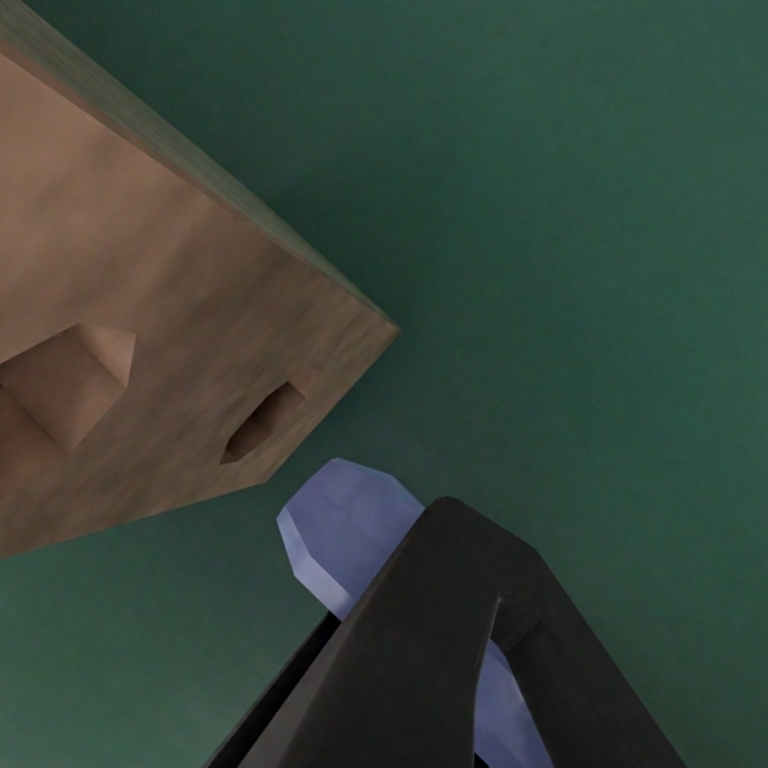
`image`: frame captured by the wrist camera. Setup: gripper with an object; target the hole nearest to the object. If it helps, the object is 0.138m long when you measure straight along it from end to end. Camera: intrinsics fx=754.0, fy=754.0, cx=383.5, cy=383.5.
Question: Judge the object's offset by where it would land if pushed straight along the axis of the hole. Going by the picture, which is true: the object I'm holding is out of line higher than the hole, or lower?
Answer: lower
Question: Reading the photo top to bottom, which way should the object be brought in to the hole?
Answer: Toward the top
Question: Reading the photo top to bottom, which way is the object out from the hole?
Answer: Toward the bottom
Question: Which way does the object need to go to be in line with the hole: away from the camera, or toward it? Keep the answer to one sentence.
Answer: It needs to go away from the camera.
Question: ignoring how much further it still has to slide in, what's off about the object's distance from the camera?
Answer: it's too close
